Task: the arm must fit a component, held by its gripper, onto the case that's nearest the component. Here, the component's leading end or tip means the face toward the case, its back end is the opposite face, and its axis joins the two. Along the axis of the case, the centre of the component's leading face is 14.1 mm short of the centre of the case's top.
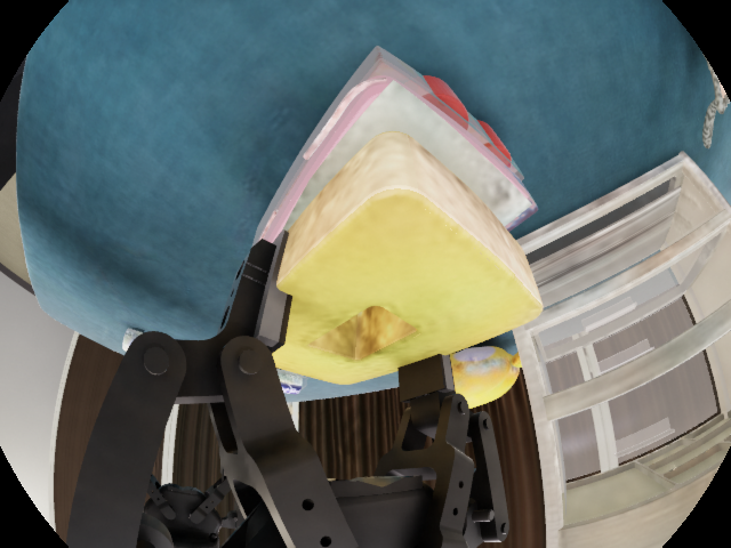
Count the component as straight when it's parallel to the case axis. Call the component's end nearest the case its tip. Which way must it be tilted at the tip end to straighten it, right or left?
left

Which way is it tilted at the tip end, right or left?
right

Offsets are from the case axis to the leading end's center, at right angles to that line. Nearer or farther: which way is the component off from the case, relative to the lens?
Nearer

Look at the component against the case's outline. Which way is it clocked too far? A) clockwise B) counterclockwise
A

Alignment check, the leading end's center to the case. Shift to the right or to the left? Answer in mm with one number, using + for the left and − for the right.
-4.9

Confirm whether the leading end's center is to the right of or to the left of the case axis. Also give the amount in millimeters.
left, 4.9 mm

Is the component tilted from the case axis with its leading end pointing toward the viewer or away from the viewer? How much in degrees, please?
away, 1°

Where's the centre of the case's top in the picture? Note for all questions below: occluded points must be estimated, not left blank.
[370, 258]

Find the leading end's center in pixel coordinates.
[359, 282]

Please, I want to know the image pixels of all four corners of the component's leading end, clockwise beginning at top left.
[389, 113], [529, 254], [347, 345], [232, 302]

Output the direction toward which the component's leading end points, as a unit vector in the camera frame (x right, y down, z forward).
[0.04, -0.80, 0.60]

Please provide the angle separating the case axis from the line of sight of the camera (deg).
51°

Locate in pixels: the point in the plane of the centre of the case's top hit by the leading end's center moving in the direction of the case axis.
[358, 254]

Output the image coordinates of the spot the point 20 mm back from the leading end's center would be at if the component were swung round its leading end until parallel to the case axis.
[360, 330]

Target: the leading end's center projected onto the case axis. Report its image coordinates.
[371, 286]
